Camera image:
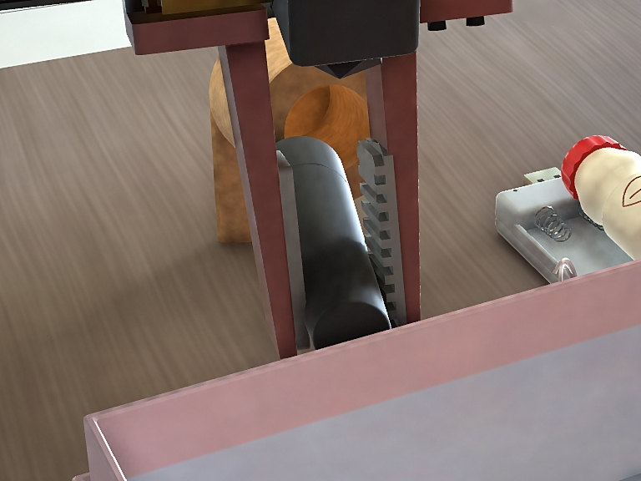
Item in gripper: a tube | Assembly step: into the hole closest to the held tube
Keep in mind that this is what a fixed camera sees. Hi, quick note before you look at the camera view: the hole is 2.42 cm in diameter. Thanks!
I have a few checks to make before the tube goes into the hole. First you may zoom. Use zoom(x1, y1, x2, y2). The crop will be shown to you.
zoom(170, 30, 480, 340)
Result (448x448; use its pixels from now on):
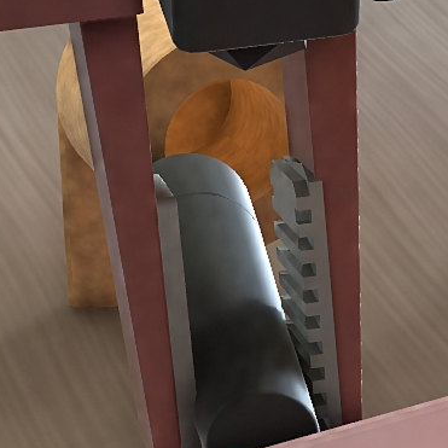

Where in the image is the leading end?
(184, 212)

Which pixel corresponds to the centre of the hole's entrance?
(229, 144)

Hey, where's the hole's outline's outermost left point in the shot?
(164, 149)

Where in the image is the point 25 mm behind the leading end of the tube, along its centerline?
(204, 271)

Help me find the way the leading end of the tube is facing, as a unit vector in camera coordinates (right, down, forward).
[-0.15, -0.43, 0.89]

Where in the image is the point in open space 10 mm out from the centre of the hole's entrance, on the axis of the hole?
(245, 158)

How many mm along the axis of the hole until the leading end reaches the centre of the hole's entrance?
9.1 mm

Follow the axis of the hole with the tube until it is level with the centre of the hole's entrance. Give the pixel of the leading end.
(171, 199)

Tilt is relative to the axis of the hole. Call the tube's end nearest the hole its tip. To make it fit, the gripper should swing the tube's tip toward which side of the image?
Left

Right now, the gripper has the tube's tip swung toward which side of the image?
Right

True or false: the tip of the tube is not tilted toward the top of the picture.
False

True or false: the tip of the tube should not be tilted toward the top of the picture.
True

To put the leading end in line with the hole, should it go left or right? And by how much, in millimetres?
11.0 mm right

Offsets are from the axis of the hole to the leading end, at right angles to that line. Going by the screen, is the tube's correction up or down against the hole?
The correction is up on the screen.

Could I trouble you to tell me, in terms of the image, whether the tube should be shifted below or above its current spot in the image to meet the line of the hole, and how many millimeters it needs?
Above, 9.4 mm

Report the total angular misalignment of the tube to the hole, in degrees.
11

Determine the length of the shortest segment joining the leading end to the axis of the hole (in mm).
14.5
